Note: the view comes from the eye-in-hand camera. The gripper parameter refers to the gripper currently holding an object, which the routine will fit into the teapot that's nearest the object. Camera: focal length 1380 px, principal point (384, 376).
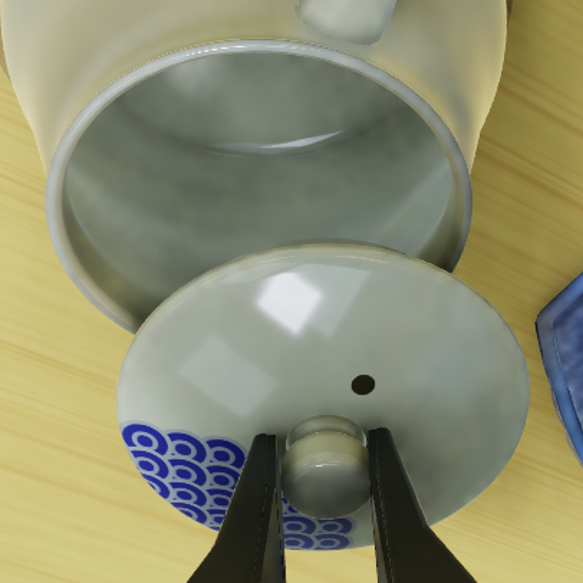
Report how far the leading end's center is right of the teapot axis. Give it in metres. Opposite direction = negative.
0.0084
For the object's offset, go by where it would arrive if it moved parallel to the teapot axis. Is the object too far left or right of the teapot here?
right
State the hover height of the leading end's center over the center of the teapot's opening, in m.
0.0037
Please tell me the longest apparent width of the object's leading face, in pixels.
322
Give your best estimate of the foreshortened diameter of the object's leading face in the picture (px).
242
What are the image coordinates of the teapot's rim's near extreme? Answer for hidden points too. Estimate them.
(251, 53)
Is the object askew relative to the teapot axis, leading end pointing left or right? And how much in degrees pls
1° right
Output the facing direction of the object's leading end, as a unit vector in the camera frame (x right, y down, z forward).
[-0.06, -0.66, 0.75]
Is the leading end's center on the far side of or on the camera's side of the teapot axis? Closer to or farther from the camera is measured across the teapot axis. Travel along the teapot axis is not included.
Far side
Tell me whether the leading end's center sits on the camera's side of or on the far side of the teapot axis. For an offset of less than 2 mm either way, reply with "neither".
Far side
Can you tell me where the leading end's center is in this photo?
(322, 364)
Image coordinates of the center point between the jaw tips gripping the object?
(330, 506)
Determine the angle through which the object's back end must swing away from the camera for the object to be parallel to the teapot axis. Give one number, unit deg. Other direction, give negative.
6
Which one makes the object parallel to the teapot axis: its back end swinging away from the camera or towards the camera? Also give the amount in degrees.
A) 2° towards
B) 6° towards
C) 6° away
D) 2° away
C
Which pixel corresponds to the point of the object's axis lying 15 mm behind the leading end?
(325, 429)
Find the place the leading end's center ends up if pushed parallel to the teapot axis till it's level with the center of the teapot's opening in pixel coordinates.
(321, 348)
